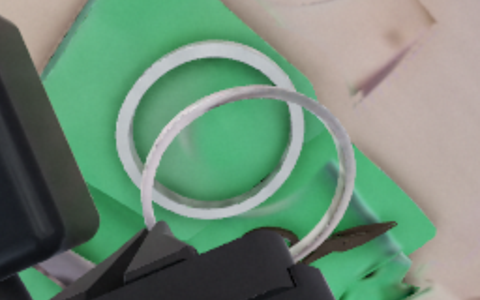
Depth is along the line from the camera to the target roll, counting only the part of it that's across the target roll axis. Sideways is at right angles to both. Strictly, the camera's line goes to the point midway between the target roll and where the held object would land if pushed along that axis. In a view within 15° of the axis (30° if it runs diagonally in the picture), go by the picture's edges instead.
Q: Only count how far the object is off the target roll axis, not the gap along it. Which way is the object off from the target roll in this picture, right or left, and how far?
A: Right, 4.8 mm
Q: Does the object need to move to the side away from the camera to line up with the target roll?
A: No
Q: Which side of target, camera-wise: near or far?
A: Far.
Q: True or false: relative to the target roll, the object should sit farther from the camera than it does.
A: False
